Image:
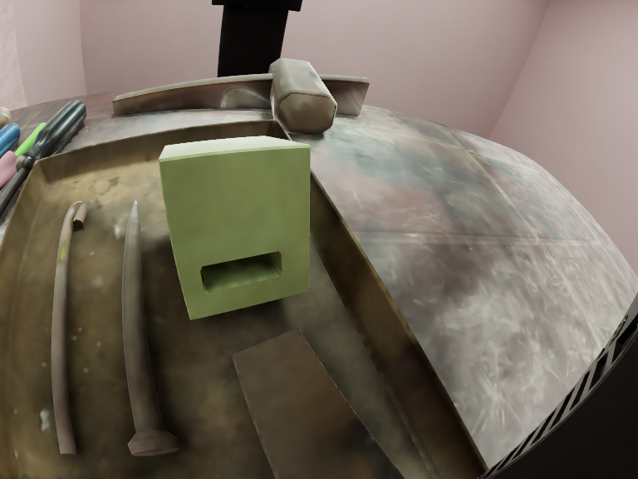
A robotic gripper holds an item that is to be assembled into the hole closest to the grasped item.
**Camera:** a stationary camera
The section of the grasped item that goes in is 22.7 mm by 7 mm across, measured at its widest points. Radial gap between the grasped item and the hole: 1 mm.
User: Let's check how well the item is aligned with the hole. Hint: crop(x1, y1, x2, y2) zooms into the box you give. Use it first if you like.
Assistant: crop(90, 139, 430, 479)
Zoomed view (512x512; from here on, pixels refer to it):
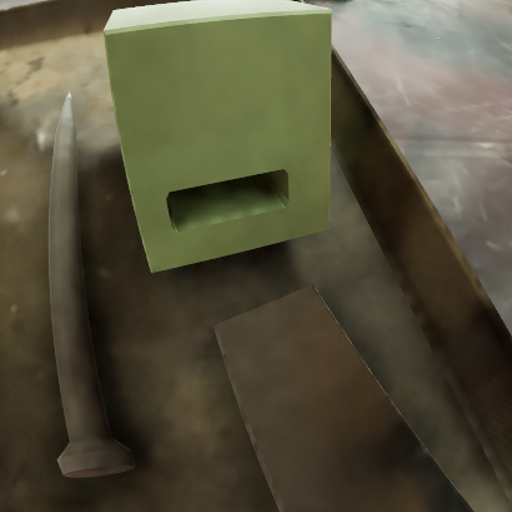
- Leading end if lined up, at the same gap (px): (246, 231)

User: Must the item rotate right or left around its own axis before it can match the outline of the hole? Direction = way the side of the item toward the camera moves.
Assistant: Right

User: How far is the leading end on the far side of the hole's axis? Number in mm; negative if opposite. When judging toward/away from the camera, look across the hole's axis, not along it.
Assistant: +20.6

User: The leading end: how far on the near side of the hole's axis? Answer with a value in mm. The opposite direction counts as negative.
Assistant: -20.6
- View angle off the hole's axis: 32°
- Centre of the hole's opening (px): (230, 200)
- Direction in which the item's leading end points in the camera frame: [-0.43, -0.40, 0.81]
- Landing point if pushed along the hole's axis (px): (249, 278)
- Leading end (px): (266, 311)
